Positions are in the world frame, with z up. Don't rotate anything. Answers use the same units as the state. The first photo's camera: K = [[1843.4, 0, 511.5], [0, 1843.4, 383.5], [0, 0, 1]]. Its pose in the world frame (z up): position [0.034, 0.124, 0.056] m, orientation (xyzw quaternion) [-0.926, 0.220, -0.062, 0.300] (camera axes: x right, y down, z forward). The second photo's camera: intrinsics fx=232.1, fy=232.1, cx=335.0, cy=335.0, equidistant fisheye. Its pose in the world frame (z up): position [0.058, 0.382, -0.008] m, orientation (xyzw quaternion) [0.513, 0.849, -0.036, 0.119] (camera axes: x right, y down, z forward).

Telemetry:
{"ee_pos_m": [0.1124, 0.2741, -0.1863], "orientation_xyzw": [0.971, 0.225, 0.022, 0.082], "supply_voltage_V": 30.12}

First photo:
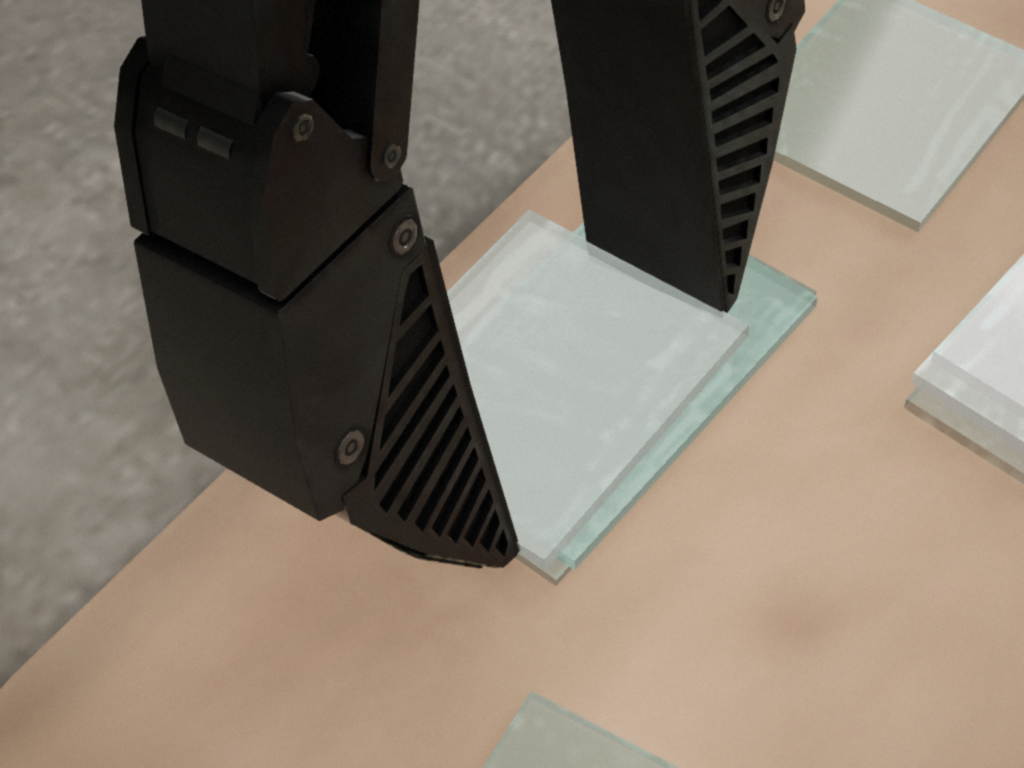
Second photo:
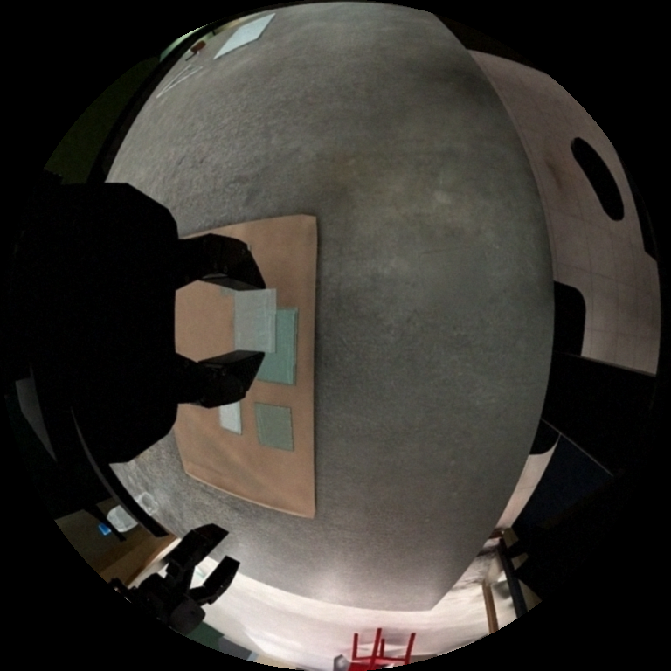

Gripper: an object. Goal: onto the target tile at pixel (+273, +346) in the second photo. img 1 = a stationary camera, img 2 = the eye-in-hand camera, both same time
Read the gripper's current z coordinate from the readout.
-0.1863 m
